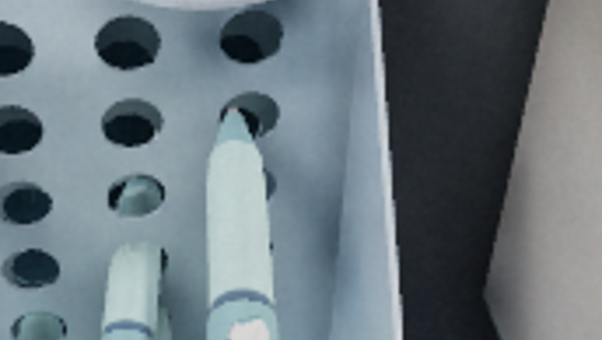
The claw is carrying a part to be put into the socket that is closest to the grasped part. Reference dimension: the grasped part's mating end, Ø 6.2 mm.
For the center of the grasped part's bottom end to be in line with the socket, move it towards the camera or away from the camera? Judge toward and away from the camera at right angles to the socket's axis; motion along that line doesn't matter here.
away
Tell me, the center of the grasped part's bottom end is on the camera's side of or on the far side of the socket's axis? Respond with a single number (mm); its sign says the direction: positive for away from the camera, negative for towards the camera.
-4.3
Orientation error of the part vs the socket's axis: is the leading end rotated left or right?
right
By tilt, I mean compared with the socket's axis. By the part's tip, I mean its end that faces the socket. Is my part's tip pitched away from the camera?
No.
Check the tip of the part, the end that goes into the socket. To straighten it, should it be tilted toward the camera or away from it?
Away from it
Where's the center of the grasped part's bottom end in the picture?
(233, 112)
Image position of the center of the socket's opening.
(249, 117)
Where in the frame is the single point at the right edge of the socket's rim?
(279, 109)
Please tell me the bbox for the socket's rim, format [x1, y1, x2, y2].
[219, 91, 280, 143]
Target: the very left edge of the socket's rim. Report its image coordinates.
(219, 125)
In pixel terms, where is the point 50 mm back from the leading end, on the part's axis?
(242, 311)
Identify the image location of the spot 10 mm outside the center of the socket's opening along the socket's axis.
(258, 149)
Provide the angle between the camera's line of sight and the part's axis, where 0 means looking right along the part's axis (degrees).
39 degrees
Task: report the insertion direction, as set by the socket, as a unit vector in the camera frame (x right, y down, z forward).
[-0.19, -0.71, 0.68]
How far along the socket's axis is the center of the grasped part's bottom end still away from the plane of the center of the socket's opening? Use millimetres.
2.8 mm
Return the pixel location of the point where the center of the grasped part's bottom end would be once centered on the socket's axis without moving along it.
(252, 126)
